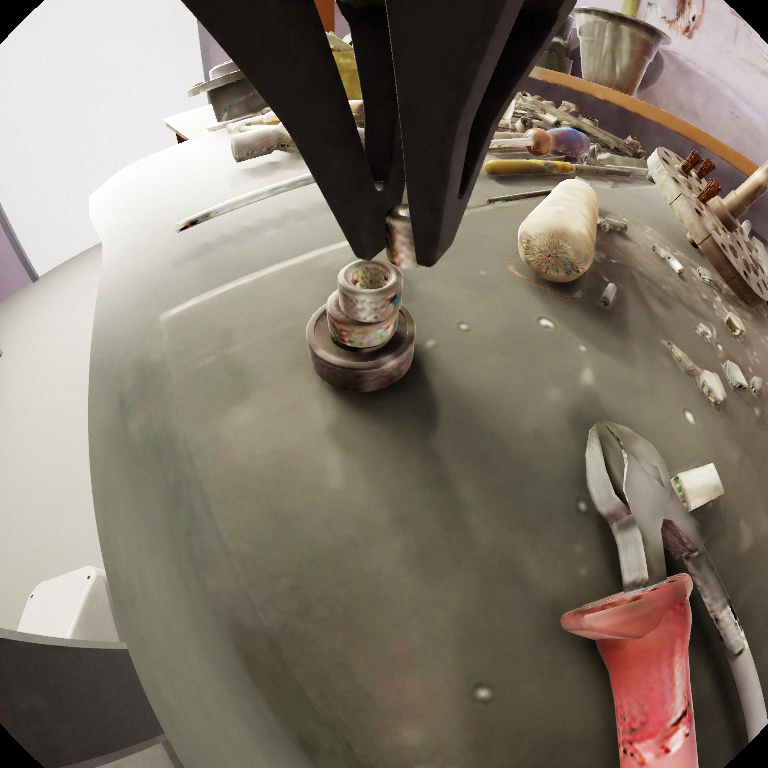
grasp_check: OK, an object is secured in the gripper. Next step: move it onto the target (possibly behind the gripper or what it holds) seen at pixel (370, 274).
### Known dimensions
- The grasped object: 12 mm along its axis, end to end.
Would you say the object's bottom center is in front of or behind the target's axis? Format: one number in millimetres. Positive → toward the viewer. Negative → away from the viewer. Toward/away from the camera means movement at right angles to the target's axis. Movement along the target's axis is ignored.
-2.5
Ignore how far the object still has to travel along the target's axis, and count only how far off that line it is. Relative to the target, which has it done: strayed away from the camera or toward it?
away
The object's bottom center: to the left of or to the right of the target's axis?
Right
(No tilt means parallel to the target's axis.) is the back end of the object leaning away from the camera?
yes
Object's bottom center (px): (409, 257)
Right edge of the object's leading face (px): (433, 257)
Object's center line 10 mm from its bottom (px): (409, 220)
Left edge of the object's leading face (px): (385, 258)
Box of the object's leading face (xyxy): [385, 246, 433, 270]
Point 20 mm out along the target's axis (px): (369, 198)
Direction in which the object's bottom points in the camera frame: [0.04, 0.63, 0.78]
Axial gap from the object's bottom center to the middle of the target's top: 3.7 mm
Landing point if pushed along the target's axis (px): (408, 270)
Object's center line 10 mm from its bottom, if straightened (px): (412, 220)
